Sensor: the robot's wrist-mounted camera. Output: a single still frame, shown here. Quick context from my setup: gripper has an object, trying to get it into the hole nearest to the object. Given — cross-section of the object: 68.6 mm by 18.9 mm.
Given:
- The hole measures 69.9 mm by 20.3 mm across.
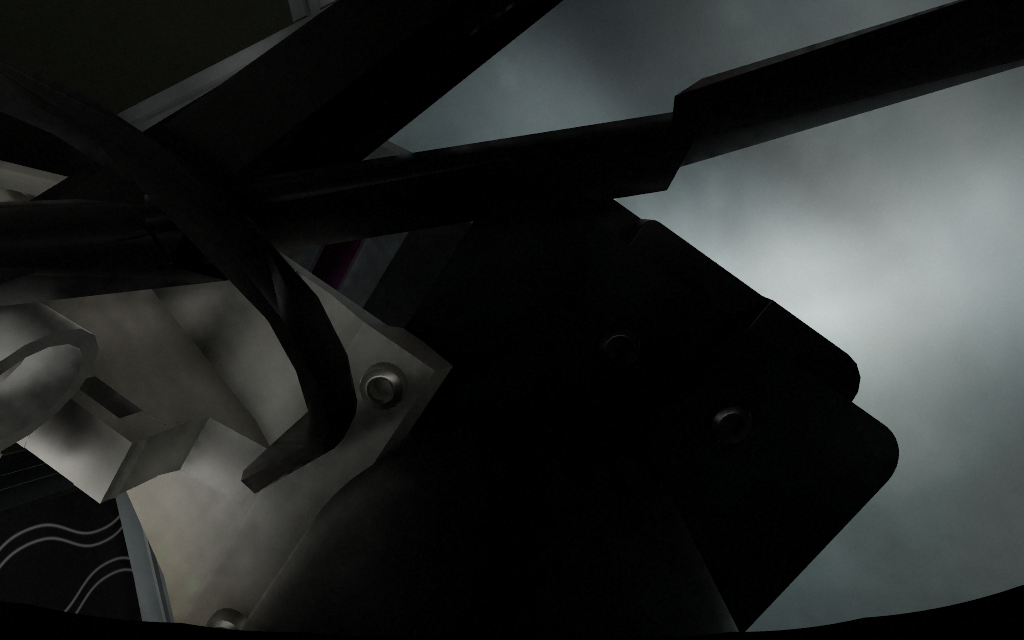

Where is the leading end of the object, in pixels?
[386, 282]

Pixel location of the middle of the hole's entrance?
[322, 285]

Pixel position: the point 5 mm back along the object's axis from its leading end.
[397, 290]

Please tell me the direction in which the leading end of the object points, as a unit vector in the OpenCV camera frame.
[-0.80, -0.58, 0.15]

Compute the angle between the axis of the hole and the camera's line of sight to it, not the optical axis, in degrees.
59 degrees

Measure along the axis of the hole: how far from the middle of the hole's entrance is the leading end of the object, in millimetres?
31.1 mm

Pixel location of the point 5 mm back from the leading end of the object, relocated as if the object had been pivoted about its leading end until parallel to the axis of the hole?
[397, 290]

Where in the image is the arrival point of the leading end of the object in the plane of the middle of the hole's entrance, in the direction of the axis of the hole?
[322, 235]

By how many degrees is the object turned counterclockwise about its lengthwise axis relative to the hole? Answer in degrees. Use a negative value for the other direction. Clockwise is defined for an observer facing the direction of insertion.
-1

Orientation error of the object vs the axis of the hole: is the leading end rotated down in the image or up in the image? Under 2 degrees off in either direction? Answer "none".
none

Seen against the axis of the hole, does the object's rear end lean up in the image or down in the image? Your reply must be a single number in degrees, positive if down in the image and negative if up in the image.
1

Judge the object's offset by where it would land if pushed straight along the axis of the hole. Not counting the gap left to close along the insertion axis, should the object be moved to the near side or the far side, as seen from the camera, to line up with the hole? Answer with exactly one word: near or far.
far

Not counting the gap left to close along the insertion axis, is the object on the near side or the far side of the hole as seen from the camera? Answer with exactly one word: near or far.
near

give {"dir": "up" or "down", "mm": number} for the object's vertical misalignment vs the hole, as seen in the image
{"dir": "up", "mm": 15.0}

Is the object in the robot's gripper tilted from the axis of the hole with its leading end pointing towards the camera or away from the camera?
Towards
